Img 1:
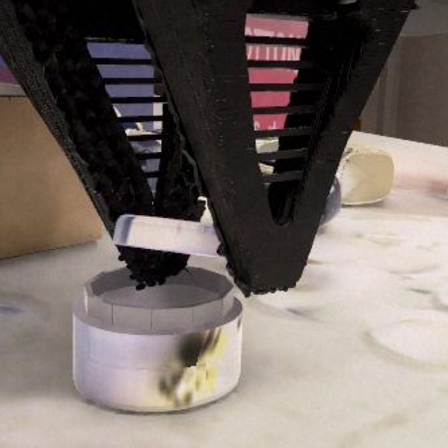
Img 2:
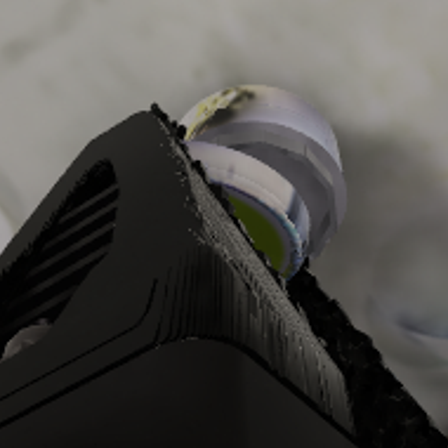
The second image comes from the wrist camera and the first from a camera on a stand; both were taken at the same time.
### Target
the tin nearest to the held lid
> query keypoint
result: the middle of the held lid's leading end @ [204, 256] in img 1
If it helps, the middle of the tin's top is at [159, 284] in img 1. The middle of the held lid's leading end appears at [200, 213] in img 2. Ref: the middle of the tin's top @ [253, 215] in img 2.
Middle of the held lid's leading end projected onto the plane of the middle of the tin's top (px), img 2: [204, 187]
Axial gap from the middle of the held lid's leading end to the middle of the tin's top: 9.1 mm
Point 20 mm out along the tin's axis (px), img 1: [160, 204]
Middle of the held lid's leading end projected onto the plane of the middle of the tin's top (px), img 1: [203, 293]
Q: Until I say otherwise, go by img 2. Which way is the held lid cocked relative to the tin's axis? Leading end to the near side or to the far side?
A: Near side
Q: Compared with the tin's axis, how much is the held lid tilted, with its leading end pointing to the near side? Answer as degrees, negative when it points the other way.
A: 16
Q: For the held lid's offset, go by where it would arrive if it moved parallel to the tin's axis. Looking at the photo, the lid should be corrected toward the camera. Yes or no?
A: No
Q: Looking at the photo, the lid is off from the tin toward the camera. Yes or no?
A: Yes
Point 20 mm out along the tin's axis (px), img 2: [252, 279]
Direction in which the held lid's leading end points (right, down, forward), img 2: [0.15, -0.67, 0.72]
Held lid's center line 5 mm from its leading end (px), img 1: [207, 235]
